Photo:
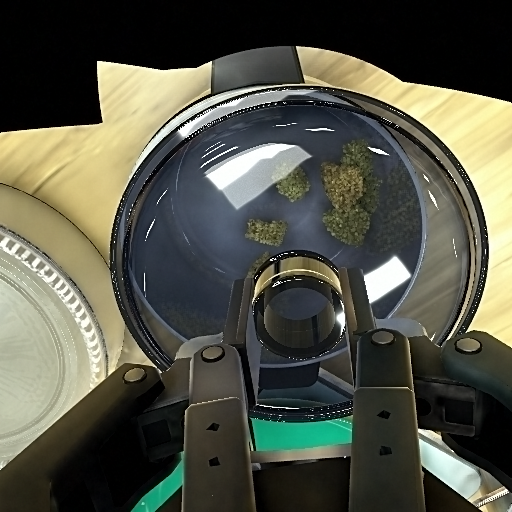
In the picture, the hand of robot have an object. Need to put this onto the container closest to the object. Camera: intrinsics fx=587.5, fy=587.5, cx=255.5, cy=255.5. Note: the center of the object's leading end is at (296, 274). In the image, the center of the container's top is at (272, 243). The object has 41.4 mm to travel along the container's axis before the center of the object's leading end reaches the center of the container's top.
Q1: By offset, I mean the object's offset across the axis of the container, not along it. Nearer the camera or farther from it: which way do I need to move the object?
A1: Farther from it.

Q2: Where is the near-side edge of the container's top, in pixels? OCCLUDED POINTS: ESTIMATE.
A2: (265, 85)

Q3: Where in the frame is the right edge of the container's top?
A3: (428, 238)

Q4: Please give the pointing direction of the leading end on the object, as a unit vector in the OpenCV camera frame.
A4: [0.03, -0.44, 0.90]

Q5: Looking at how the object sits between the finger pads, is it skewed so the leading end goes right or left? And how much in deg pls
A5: Left, 0.7°

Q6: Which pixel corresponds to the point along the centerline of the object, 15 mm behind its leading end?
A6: (297, 297)

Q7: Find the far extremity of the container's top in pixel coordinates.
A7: (277, 369)

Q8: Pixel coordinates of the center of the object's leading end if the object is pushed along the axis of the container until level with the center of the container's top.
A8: (292, 225)

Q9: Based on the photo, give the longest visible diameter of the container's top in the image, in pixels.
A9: 310 px

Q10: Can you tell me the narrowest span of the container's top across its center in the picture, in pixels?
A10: 281 px
